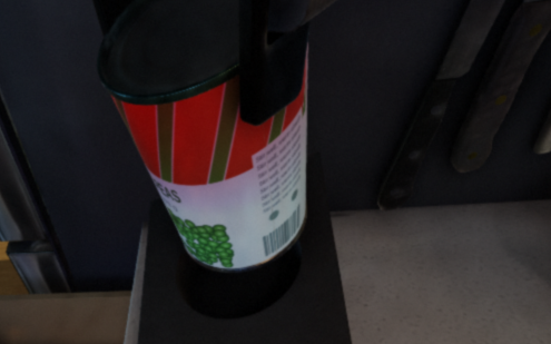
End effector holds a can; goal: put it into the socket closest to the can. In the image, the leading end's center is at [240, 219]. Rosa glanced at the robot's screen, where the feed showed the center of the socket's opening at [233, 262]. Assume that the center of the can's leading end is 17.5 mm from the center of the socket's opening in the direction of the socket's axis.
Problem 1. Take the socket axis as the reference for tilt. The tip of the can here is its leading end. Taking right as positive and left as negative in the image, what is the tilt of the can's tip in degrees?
-3°

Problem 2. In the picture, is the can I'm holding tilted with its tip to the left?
Yes

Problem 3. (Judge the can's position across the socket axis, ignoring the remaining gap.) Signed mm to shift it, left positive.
12 mm

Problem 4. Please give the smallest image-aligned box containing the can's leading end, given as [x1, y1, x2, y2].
[181, 170, 307, 272]

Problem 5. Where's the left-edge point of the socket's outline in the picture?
[176, 285]

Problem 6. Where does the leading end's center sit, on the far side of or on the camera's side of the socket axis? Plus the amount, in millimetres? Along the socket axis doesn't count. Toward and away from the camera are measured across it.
16 mm to the far side

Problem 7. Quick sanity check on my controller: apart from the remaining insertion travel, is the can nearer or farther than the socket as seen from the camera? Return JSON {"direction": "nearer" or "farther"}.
{"direction": "farther"}

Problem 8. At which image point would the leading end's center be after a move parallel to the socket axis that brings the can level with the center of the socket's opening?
[245, 236]

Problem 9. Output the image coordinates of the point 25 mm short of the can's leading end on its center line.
[233, 191]

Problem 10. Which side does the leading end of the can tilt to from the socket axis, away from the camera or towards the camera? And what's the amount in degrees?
3 degrees away

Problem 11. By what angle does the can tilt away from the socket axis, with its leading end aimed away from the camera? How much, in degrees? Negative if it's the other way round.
3

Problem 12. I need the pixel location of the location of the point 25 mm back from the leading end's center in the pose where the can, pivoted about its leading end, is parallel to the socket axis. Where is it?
[230, 190]
